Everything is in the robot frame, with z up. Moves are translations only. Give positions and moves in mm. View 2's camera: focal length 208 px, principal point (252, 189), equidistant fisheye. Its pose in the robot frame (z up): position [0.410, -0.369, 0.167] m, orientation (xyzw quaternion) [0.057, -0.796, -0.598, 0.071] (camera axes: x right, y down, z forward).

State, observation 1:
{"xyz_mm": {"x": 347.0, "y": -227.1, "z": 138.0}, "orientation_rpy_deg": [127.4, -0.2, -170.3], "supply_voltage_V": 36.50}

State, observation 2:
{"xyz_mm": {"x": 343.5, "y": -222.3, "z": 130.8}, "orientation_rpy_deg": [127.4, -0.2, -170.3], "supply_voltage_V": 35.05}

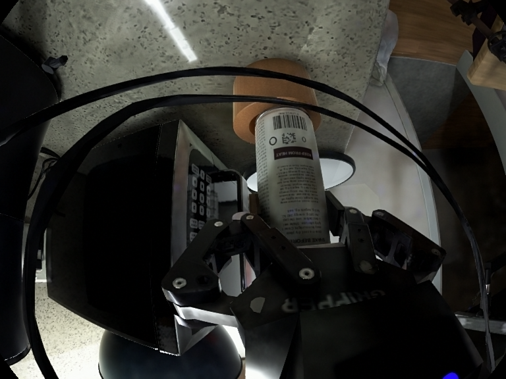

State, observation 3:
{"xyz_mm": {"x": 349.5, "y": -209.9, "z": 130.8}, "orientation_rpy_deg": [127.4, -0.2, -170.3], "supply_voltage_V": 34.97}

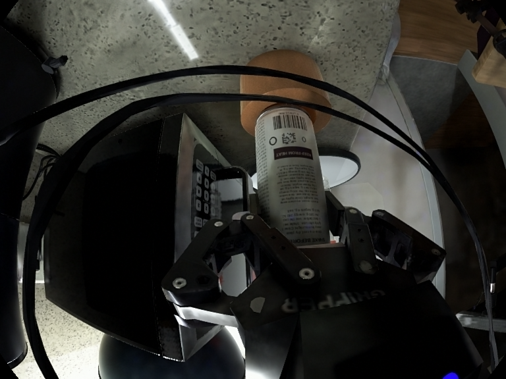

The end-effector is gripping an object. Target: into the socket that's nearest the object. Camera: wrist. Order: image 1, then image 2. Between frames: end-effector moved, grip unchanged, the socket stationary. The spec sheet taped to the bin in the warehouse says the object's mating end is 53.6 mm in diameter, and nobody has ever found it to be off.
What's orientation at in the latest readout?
[127.4, -0.2, -170.3]
